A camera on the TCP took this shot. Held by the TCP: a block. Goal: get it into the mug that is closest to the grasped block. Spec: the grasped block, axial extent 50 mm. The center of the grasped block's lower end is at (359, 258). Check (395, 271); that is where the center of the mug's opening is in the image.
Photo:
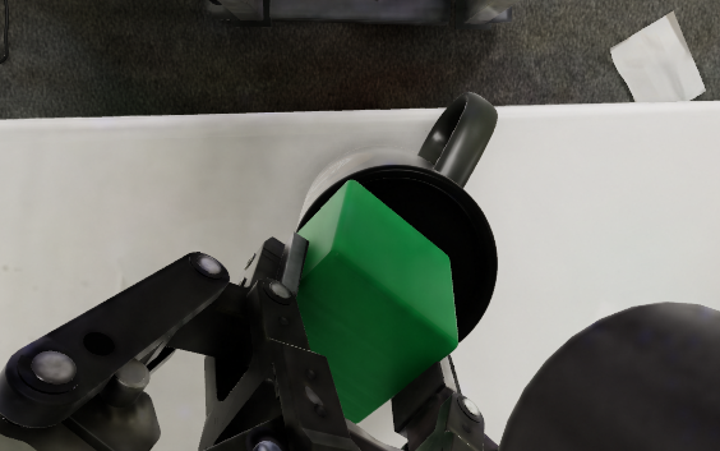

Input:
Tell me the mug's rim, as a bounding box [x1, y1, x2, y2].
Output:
[300, 178, 488, 359]
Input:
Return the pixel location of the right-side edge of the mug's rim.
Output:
(487, 251)
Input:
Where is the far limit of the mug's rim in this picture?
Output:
(412, 357)
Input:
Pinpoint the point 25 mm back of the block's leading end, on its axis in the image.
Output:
(353, 298)
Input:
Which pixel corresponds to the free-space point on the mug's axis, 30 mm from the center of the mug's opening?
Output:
(402, 296)
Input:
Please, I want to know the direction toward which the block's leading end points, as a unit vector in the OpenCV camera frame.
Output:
[0.05, -0.47, 0.88]
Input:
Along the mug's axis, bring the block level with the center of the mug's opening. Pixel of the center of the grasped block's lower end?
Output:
(358, 250)
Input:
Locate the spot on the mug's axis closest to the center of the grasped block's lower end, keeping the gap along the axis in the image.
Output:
(398, 280)
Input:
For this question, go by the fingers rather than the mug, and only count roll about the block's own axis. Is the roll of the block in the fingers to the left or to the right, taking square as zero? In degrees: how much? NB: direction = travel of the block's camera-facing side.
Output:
5 degrees right
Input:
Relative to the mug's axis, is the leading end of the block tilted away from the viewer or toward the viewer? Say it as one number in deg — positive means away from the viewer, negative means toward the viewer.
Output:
-16
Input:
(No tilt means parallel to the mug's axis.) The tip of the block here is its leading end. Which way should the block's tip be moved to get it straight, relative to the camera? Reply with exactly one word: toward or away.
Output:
away
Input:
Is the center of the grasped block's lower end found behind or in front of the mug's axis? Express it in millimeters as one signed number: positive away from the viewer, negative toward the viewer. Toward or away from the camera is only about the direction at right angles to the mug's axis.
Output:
-12.1
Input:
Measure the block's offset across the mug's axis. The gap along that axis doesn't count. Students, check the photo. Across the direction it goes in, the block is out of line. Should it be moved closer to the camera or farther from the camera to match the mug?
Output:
Farther
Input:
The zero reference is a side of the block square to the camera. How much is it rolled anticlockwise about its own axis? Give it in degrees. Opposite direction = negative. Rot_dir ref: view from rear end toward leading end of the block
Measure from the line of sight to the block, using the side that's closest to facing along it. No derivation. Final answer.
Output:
-33
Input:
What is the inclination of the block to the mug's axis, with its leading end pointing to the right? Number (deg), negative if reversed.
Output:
10
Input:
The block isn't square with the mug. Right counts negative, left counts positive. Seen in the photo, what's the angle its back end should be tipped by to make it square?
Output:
-10°
